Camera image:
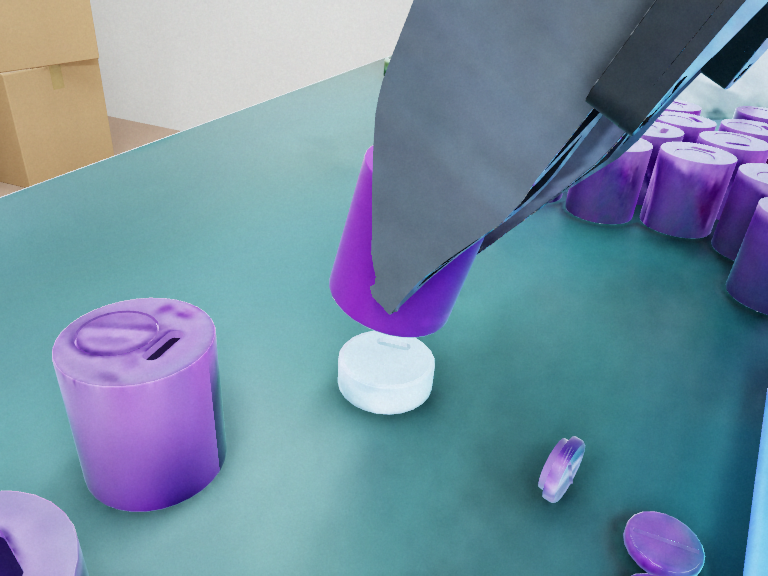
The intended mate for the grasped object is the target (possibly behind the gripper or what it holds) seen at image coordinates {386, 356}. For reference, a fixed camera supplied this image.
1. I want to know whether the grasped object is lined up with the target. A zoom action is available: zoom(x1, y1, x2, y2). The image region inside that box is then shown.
zoom(240, 200, 500, 460)
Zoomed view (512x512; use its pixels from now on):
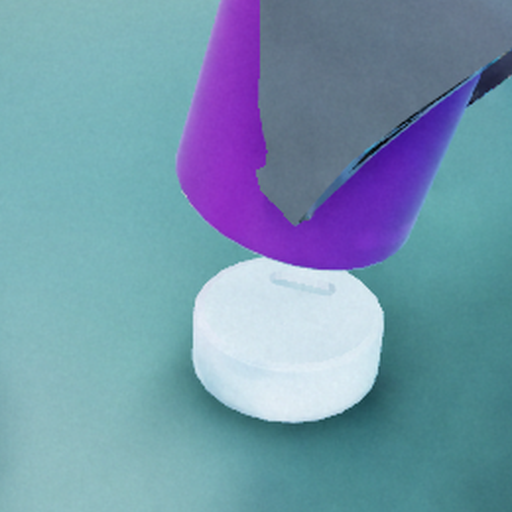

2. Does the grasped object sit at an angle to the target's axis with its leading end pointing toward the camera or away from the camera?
away

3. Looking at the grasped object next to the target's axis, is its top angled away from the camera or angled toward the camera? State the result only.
toward
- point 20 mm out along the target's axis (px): (300, 165)
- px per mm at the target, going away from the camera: 5.0
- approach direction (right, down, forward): [-0.06, 0.86, 0.51]

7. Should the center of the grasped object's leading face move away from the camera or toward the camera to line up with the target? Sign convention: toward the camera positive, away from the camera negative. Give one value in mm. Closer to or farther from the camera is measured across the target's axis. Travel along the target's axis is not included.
-2.4
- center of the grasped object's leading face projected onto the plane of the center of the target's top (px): (284, 320)

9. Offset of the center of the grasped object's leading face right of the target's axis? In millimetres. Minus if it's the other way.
-0.4
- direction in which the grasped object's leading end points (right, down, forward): [-0.28, 0.78, 0.56]
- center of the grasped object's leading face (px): (294, 188)

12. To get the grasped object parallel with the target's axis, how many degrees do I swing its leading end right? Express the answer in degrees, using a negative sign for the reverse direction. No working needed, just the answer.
+13

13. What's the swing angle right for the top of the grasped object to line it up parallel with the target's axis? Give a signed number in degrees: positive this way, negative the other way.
-13
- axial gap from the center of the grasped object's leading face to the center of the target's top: 18.4 mm
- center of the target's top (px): (289, 308)
